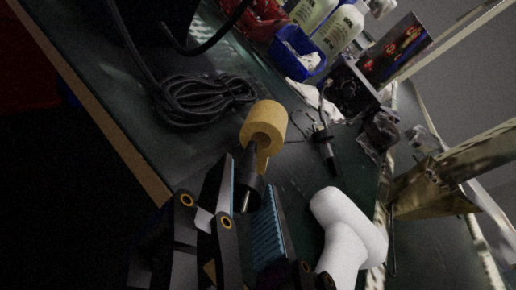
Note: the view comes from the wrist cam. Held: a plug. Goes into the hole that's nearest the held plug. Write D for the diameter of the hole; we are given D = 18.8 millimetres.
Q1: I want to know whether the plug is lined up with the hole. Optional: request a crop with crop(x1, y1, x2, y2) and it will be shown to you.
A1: crop(220, 110, 320, 210)
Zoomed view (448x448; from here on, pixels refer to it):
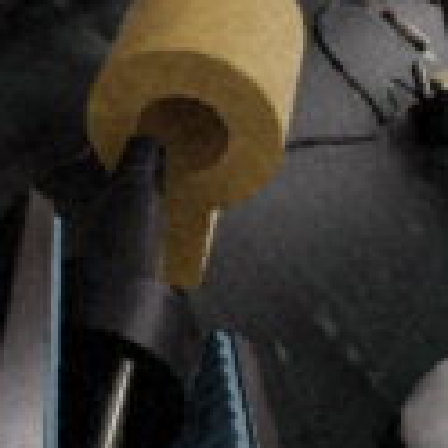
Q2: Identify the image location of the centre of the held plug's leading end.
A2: [147, 142]
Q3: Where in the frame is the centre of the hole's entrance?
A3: [182, 134]
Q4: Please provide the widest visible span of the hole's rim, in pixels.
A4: 95
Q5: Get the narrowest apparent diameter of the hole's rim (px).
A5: 75
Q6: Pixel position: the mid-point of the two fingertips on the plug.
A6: [99, 323]
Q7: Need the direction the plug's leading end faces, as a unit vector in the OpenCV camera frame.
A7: [0.13, -0.61, 0.78]
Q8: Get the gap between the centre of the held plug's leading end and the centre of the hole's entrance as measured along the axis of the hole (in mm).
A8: 1.9
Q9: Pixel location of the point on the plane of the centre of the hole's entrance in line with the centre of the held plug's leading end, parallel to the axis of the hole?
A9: [149, 137]
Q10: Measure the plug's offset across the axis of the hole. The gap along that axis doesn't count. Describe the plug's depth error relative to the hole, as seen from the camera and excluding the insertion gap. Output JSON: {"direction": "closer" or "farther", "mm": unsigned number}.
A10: {"direction": "farther", "mm": 3.5}
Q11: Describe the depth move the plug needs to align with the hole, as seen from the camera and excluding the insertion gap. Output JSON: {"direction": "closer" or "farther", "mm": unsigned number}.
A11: {"direction": "closer", "mm": 3.5}
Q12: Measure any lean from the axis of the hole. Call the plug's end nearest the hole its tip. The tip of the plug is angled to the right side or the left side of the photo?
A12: It is angled to the left side.
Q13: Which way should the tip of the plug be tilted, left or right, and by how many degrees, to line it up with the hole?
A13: Right, 4 degrees
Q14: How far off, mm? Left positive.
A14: 6.0 mm
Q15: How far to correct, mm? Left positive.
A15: -6.0 mm
